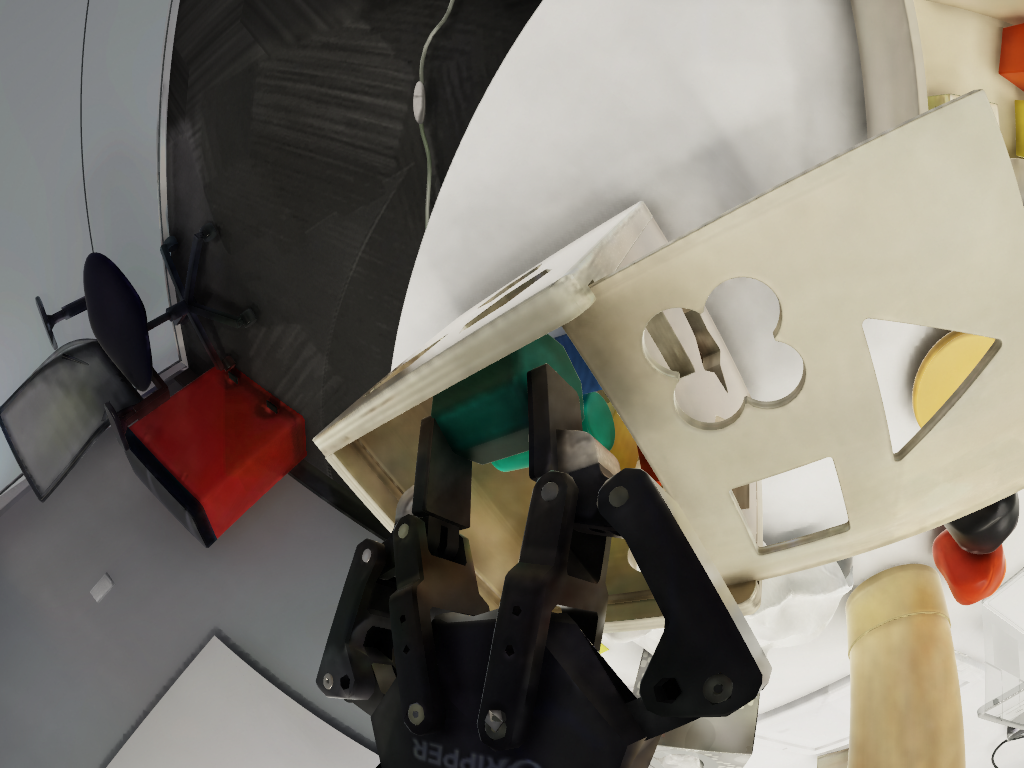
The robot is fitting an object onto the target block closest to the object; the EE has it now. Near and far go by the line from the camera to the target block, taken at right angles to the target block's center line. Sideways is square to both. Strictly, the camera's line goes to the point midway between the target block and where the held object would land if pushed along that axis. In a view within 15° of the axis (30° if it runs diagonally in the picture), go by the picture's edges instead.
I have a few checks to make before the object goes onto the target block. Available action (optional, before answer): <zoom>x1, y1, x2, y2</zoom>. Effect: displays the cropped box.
<zoom>400, 240, 680, 520</zoom>
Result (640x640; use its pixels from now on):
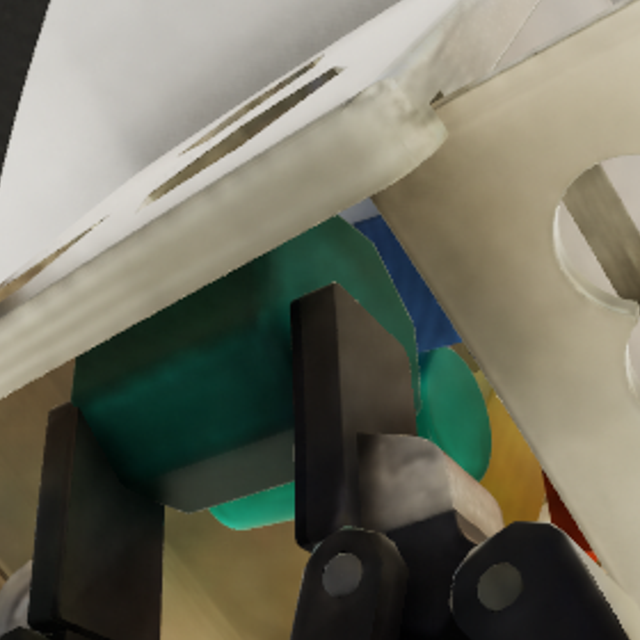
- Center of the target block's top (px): (369, 295)
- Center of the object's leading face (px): (300, 324)
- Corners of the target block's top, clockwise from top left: (272, 246), (408, 207), (466, 345), (334, 374)
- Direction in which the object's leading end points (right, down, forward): [0.48, -0.32, 0.82]
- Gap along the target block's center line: 23 mm
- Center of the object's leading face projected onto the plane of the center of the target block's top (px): (343, 264)
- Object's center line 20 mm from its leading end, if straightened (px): (255, 387)
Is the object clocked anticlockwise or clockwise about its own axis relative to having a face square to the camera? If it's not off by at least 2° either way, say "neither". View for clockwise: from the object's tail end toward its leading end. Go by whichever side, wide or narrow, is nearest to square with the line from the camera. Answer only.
Clockwise
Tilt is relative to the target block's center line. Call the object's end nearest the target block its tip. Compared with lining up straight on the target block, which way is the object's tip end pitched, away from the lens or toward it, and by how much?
Away from the lens, 6°
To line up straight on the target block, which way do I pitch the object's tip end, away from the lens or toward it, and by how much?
Toward the lens, 6°
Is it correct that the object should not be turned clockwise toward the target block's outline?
No
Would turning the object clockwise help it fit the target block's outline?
Yes.
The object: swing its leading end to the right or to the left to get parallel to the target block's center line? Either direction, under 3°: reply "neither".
Left
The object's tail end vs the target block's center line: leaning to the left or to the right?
Left
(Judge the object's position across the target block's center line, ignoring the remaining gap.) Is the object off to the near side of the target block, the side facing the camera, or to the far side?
near
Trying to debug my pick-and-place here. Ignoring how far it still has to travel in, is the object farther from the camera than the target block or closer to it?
Closer
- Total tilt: 11°
